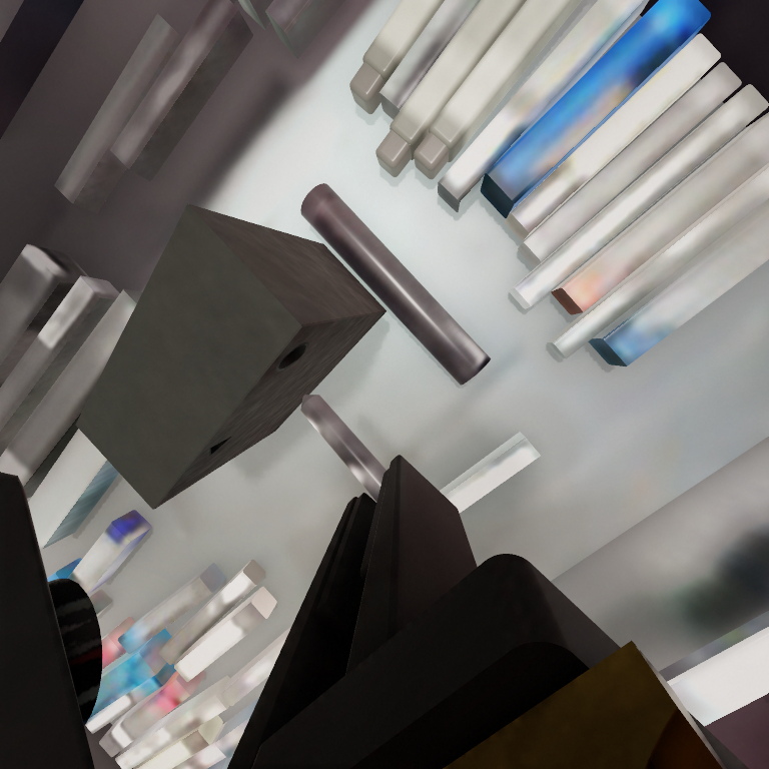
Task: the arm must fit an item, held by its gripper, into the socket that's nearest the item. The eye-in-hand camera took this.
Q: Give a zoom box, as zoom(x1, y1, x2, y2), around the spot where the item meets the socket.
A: zoom(200, 330, 380, 510)
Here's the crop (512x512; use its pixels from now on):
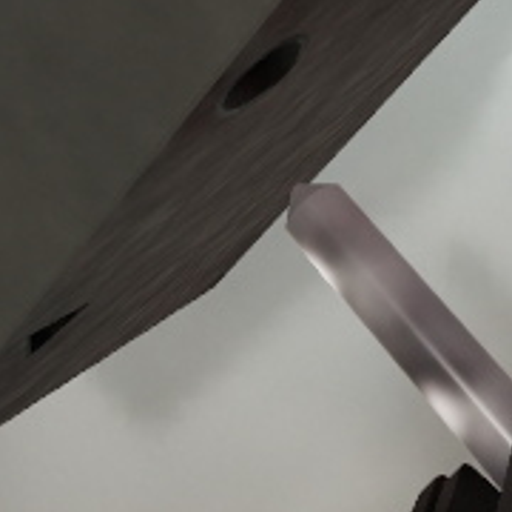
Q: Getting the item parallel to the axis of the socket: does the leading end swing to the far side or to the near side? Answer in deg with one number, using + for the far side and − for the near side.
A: -13
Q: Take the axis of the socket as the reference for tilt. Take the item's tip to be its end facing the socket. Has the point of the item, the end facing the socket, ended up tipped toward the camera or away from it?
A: Away from it
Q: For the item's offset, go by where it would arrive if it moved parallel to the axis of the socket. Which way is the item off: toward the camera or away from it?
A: Away from the camera, 1.9 mm.
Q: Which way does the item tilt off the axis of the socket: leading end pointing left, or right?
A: right
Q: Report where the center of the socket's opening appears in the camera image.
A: (262, 76)
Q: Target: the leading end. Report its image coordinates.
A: (295, 187)
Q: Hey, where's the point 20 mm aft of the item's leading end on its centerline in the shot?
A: (407, 317)
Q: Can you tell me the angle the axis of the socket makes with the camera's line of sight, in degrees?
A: 75
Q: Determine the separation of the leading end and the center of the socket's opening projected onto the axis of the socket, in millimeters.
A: 11.6
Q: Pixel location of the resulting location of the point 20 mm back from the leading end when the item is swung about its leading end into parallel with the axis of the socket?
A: (414, 315)
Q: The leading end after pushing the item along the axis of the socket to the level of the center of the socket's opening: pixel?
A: (226, 112)
